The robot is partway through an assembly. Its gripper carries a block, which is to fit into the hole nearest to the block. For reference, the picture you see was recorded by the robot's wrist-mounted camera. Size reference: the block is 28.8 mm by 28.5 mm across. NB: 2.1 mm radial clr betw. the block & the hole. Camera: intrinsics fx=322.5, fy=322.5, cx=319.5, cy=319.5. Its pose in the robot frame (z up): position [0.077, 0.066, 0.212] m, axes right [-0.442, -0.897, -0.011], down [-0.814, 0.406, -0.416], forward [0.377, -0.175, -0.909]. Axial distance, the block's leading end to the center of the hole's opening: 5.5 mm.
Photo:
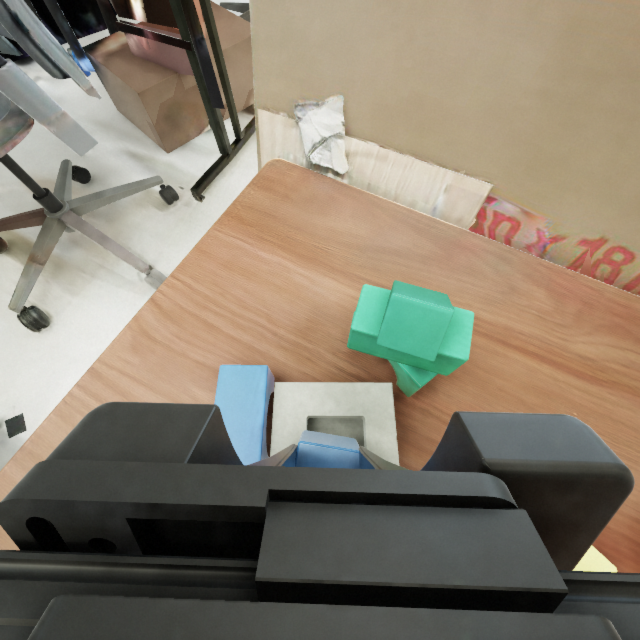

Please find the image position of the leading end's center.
(325, 462)
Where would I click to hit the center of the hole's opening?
(336, 446)
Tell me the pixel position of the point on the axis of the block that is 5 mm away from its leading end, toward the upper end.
(325, 464)
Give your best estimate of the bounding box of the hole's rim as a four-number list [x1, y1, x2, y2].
[304, 415, 368, 480]
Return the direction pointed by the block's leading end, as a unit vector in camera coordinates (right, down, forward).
[0.02, 0.16, 0.99]
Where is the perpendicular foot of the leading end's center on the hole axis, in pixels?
(336, 446)
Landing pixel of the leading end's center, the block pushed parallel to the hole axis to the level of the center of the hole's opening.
(325, 462)
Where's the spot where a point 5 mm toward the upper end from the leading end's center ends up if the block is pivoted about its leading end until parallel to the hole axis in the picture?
(325, 461)
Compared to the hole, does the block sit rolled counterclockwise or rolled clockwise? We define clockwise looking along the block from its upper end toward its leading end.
clockwise
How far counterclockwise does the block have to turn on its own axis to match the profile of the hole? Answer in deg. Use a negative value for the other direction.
+9
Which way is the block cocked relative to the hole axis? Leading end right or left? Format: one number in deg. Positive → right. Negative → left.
0
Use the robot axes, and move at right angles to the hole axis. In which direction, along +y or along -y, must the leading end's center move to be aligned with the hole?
-y
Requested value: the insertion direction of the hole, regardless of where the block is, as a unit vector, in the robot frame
[0.00, 0.00, -1.00]
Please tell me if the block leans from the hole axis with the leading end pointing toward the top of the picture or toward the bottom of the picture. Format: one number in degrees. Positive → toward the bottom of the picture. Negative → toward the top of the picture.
-15
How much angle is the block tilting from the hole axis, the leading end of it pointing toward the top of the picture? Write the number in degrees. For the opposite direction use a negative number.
+15
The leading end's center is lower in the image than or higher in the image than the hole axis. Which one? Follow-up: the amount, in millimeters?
8 mm lower
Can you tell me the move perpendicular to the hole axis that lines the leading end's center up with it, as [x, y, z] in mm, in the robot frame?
[4.3, -8.6, 0.0]
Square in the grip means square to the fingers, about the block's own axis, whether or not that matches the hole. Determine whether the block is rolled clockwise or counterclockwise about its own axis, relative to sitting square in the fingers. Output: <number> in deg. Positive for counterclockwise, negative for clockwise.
-8
